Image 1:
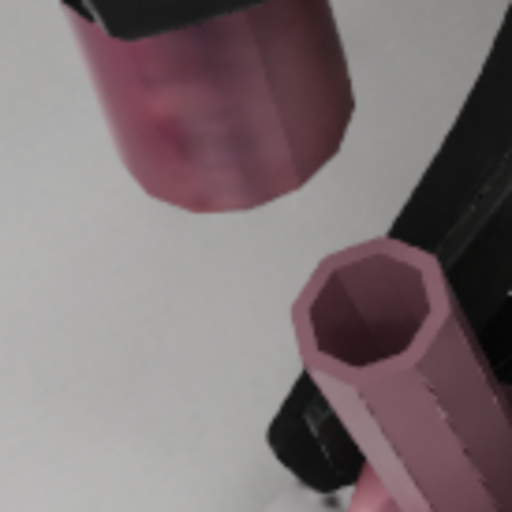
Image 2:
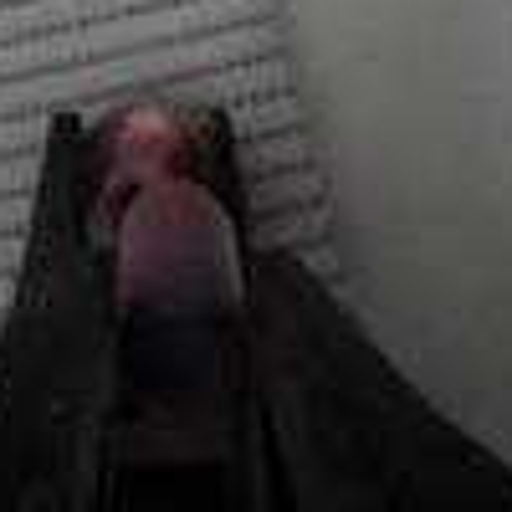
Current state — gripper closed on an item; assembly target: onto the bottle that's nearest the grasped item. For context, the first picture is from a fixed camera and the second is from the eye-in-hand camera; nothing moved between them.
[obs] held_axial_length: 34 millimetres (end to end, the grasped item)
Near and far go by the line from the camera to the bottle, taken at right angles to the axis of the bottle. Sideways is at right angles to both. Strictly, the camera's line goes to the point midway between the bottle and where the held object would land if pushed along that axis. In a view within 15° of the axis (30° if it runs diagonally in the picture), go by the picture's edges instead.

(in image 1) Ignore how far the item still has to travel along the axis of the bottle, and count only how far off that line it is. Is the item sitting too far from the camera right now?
Yes
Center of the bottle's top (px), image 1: (369, 309)
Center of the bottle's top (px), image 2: (132, 212)
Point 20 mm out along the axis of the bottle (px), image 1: (274, 146)
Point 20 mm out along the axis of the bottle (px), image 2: (125, 246)
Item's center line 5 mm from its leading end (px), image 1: (220, 72)
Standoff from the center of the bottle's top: 15.4 mm
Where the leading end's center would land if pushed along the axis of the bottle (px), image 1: (313, 250)
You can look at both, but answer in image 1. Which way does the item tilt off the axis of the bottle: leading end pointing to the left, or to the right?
Left
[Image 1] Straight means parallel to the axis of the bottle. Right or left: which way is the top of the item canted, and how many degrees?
Right, 9 degrees
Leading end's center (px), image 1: (238, 125)
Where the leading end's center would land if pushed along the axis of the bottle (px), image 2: (176, 206)
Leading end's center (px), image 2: (176, 231)
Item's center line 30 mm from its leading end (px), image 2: (182, 349)
